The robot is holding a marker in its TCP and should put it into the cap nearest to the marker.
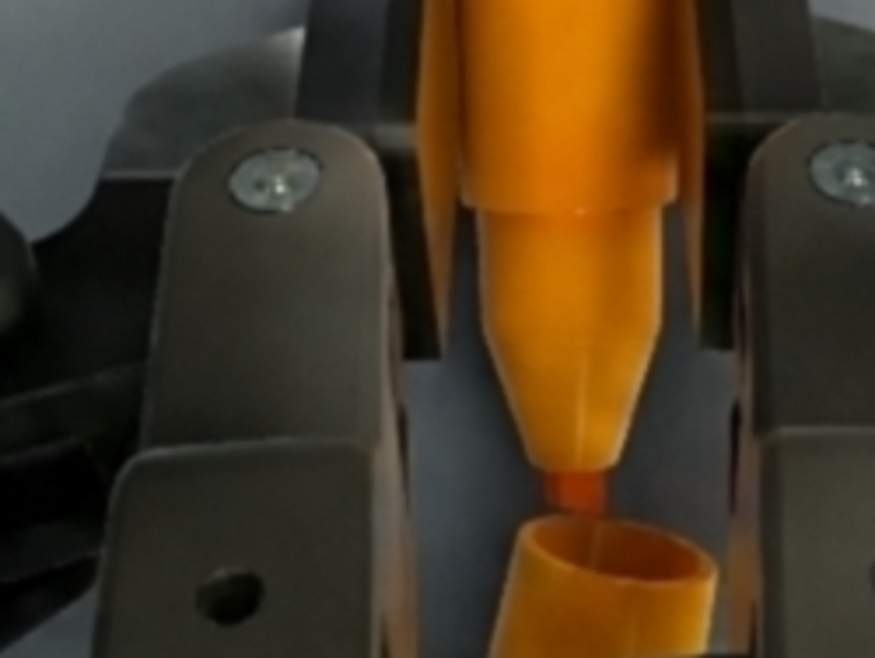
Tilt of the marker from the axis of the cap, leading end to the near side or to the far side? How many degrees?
Far side, 1°
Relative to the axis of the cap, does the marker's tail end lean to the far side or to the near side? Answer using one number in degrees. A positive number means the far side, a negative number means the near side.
-1
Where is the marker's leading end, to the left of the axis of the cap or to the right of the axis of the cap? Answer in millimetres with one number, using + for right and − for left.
-3.3
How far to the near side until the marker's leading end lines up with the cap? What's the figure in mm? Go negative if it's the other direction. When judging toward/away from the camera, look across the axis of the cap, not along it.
+2.0
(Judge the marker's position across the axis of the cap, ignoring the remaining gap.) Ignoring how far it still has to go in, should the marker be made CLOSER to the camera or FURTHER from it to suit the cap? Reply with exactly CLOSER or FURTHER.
CLOSER
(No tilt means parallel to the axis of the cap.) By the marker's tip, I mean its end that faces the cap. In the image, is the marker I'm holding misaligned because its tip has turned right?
Yes
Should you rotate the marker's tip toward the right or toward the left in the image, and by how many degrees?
Toward the left, 11°
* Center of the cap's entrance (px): (617, 548)
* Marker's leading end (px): (580, 520)
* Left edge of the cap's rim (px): (532, 532)
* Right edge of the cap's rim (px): (703, 565)
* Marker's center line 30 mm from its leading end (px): (573, 148)
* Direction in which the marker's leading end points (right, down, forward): [0.01, 0.99, 0.15]
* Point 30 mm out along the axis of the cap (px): (688, 178)
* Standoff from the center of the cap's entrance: 1.1 mm
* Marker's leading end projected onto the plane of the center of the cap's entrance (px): (578, 533)
